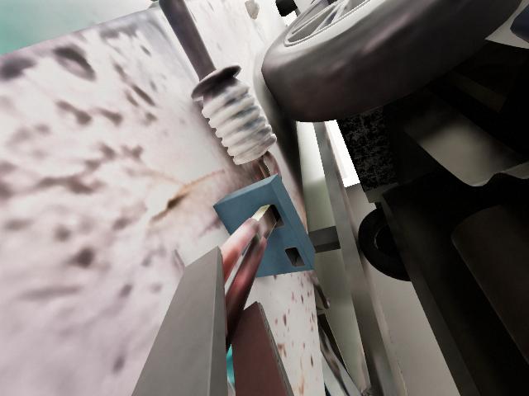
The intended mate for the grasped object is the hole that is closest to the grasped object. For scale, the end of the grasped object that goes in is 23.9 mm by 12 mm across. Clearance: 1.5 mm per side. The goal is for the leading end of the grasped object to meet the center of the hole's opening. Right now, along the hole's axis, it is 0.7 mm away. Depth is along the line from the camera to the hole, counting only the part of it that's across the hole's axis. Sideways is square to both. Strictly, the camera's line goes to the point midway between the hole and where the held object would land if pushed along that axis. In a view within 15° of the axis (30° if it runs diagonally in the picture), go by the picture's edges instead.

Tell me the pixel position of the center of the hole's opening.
[273, 216]

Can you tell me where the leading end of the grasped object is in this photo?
[268, 213]

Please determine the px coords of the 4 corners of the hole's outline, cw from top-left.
[262, 207], [274, 203], [284, 225], [273, 228]

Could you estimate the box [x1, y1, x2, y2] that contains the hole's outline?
[262, 203, 284, 228]

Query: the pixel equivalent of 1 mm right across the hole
0.9

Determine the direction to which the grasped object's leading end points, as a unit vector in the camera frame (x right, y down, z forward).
[0.26, -0.37, 0.89]

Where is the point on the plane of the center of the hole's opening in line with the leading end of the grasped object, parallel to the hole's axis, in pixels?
[268, 213]

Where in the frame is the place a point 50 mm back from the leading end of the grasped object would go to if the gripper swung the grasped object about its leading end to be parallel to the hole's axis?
[251, 241]

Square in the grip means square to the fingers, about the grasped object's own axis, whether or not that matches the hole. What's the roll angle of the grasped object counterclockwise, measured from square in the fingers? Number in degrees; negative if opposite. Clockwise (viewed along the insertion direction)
-7

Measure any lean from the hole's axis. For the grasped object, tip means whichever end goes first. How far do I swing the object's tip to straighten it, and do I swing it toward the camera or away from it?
3°, toward the camera

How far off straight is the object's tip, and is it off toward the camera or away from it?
3°, away from the camera

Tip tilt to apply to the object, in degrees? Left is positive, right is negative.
-2°
